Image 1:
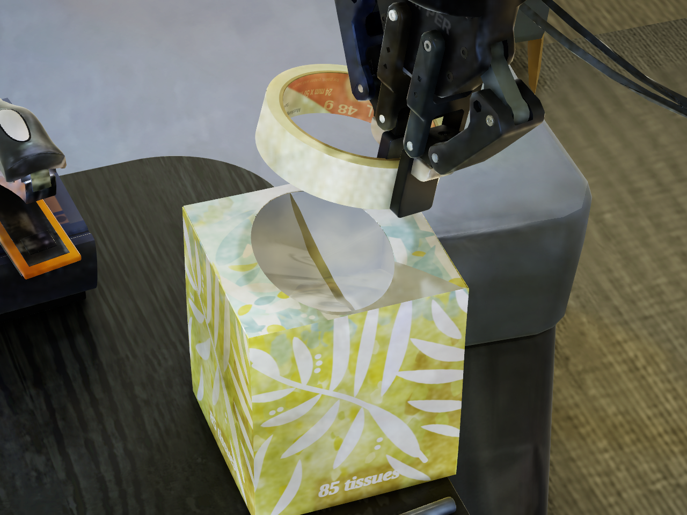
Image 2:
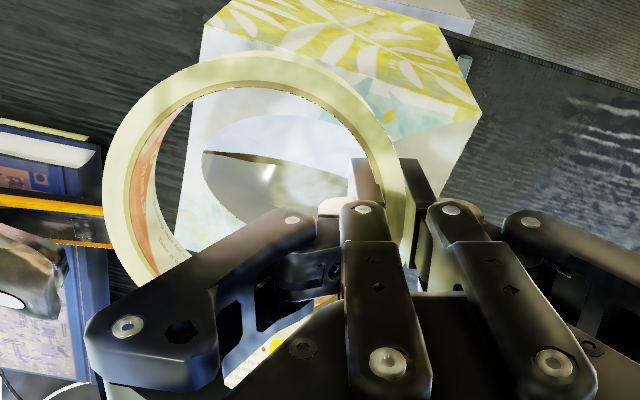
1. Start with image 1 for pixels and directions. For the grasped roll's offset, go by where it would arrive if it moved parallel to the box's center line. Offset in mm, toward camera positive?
-24 mm
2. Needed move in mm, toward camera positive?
24 mm
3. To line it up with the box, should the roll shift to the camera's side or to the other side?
the camera's side
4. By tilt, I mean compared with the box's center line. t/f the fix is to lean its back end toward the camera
true
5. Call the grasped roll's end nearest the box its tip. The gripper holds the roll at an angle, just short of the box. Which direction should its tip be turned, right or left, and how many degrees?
Right, 14.1 degrees
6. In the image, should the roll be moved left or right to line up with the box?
Left
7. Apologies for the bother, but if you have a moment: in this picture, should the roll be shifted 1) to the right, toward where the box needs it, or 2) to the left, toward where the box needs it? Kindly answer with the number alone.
2
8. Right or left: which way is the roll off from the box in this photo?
It's off to the right.
